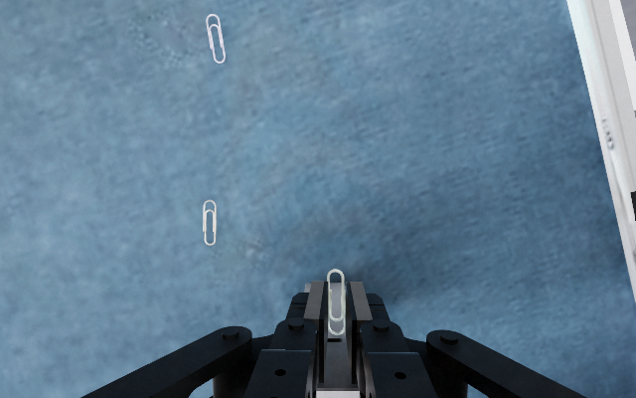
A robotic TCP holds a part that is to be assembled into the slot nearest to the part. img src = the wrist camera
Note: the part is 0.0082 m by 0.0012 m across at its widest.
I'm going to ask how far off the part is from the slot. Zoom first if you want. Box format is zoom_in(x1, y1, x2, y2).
zoom_in(290, 270, 390, 370)
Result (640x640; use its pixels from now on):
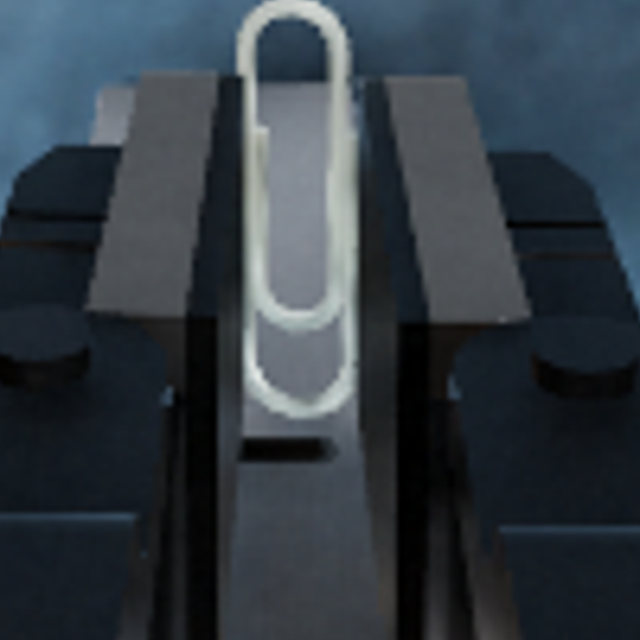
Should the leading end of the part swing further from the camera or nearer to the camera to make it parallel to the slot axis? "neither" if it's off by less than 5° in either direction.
neither
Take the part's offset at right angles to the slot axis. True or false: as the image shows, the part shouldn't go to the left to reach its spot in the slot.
False
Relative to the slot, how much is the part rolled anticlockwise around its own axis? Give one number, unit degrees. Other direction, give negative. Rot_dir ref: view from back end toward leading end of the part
-8
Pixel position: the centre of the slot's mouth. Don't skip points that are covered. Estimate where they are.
[247, 450]
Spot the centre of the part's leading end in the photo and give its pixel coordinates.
[298, 415]
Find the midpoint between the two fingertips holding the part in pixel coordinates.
[302, 263]
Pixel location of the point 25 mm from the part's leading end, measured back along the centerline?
[300, 50]
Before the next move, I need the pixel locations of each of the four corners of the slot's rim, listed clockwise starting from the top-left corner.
[171, 439], [323, 439], [325, 461], [170, 461]
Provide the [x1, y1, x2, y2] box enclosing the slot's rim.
[170, 439, 325, 461]
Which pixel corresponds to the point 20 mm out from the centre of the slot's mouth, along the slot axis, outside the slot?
[245, 158]
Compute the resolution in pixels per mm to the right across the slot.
15.2
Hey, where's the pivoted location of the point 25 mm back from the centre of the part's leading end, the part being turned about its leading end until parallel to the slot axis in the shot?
[295, 48]
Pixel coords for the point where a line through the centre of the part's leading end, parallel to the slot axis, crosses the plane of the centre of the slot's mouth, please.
[298, 449]
